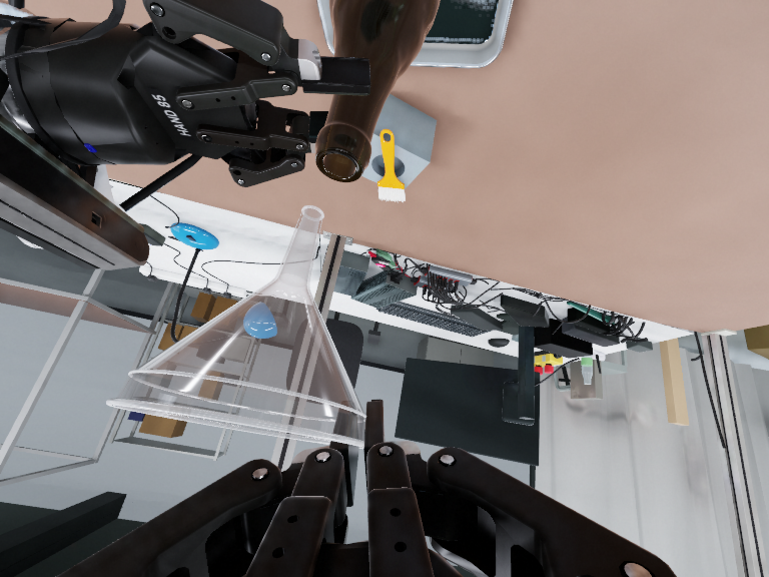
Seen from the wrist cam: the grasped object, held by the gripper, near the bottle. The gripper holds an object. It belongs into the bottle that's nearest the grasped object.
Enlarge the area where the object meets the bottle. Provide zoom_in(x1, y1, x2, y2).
zoom_in(200, 70, 410, 280)
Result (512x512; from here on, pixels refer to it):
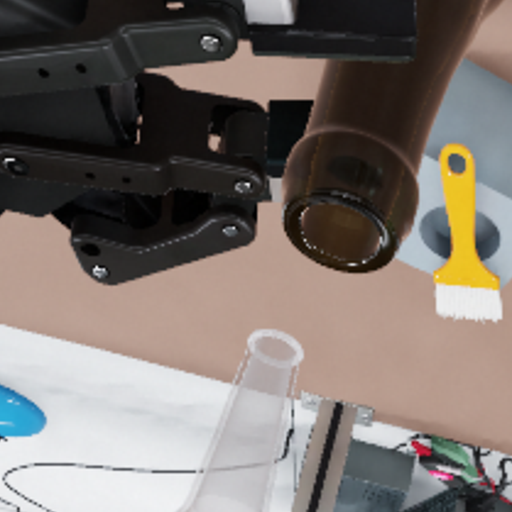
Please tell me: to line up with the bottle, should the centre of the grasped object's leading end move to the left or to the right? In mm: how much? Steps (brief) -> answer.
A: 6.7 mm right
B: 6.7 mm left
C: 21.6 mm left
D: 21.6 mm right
Leading end at (276, 345), bottle at (339, 235)
Gap along the axis ≈ 34.4 mm
Pushed straight in, it lands at (312, 225)
Its miss has a component of 29.1 px to the left
Scale that way ≈ 4.32 px/mm
Offset = 29.1 / 4.32 = 6.7 mm
=> A
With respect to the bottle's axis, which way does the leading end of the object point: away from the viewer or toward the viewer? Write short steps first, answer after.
If it were straight, the object would be seen about 60° from end-on
It's seen about 55° from end-on
Its rear end leans 60 - 55 = 5° toward the viewer, so its leading end points away from the viewer
=> Away
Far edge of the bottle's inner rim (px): (331, 259)
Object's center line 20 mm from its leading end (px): (254, 419)
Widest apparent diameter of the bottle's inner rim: 86 px
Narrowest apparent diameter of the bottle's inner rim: 53 px
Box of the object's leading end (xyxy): [249, 327, 303, 363]
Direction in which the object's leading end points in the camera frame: [0.15, -0.89, 0.44]
